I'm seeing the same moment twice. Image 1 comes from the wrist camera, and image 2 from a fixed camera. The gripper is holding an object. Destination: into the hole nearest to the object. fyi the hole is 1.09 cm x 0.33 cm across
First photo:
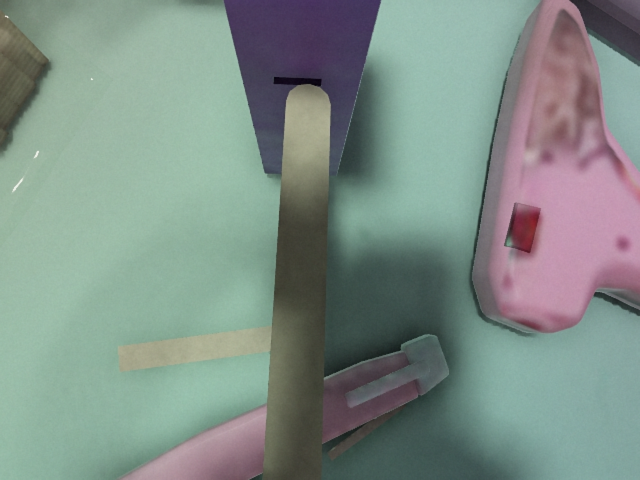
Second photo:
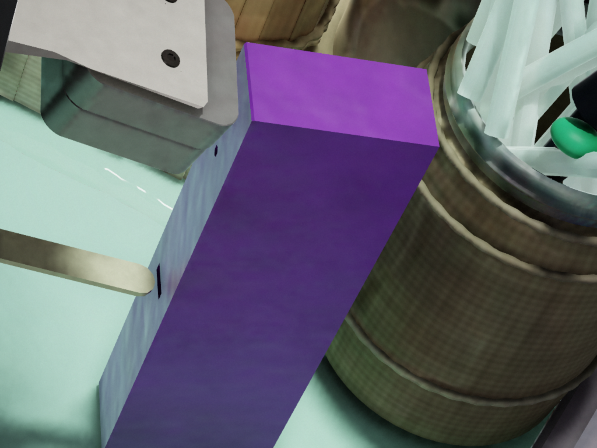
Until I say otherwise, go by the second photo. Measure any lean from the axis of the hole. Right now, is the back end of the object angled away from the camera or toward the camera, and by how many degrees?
Toward the camera, 8 degrees
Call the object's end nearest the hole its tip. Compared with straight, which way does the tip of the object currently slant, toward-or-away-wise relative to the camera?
Away from the camera
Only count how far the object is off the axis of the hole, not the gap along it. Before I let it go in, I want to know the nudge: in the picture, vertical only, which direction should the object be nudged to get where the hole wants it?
Up
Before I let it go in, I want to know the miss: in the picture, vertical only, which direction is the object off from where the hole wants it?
Down
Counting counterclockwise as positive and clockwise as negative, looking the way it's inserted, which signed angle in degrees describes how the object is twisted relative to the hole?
-5°
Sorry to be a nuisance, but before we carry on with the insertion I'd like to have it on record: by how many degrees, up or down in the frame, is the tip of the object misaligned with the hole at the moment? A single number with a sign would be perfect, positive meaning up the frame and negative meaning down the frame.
-7°
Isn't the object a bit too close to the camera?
Yes
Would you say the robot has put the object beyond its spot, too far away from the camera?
No
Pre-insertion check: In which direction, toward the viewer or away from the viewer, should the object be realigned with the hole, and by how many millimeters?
Away from the viewer, 3.2 mm
